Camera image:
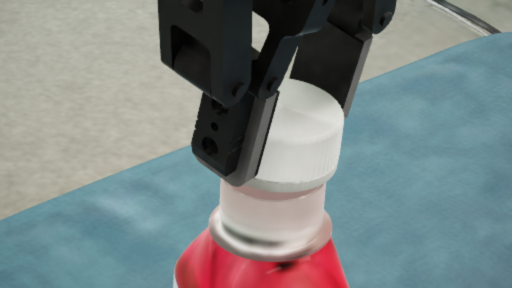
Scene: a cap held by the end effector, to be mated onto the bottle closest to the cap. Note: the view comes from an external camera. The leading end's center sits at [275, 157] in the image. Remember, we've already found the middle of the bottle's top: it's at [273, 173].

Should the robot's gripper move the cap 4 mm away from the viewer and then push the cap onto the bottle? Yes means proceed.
No. That move goes the wrong way. Swing the cap's top 4° to the left and 2° away from the viewer, pivoting on its leading end. Shift the cap 4 mm toward the viewer. Then slide it straight on.
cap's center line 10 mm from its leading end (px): [278, 131]
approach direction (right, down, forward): [-0.03, 0.85, 0.52]
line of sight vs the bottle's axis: 58°
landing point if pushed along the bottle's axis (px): [274, 166]
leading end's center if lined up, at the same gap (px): [274, 164]
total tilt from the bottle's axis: 5°
